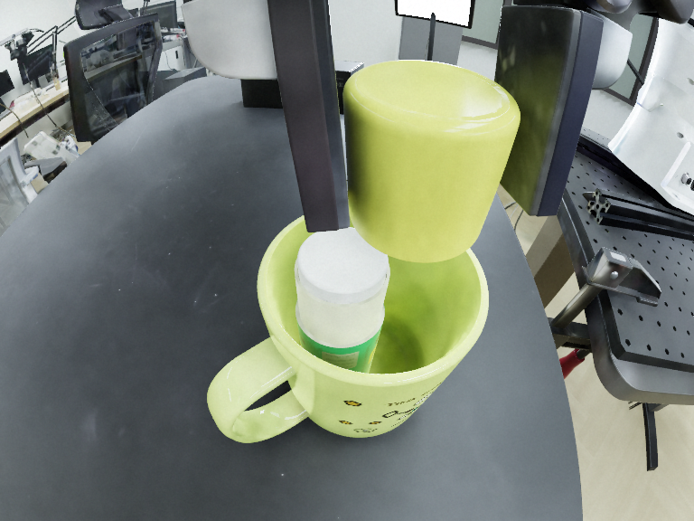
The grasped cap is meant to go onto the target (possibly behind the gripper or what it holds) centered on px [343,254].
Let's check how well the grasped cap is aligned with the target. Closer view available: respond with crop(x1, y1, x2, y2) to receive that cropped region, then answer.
crop(270, 50, 620, 400)
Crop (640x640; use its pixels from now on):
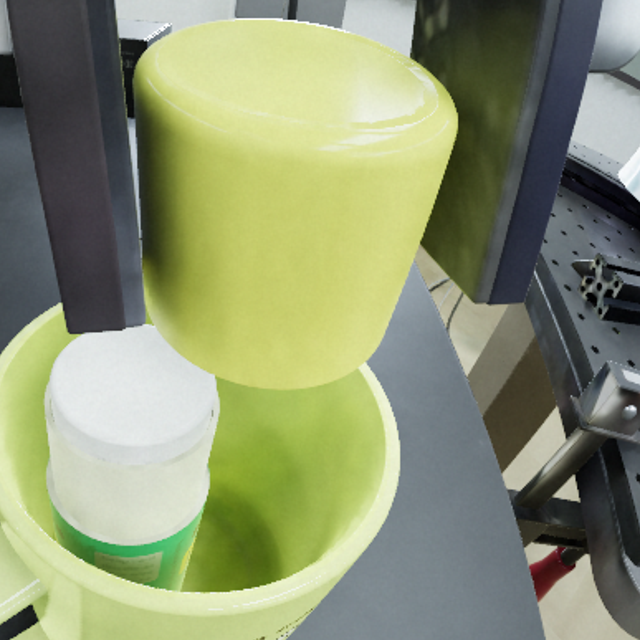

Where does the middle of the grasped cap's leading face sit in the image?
(267, 288)

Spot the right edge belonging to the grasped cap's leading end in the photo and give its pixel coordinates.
(386, 304)

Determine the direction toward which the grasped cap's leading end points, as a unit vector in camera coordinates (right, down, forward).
[0.05, 0.58, 0.82]

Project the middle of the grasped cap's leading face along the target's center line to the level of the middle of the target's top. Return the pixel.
(242, 391)

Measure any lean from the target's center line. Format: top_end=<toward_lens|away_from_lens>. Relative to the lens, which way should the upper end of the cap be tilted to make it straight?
top_end=away_from_lens

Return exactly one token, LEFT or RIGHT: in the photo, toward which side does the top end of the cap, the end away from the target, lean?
LEFT

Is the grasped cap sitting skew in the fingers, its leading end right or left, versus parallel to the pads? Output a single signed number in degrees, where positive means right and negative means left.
0
